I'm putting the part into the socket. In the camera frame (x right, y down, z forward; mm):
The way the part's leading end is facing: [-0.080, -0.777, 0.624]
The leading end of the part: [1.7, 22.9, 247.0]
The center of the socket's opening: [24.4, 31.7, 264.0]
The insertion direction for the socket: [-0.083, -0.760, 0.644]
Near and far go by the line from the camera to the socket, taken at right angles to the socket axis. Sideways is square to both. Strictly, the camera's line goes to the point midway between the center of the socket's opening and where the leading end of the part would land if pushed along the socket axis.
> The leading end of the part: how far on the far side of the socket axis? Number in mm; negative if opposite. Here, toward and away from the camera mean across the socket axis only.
-21.2

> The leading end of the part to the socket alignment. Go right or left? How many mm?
Right, 20.7 mm

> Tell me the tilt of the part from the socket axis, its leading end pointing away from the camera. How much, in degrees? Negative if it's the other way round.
-1
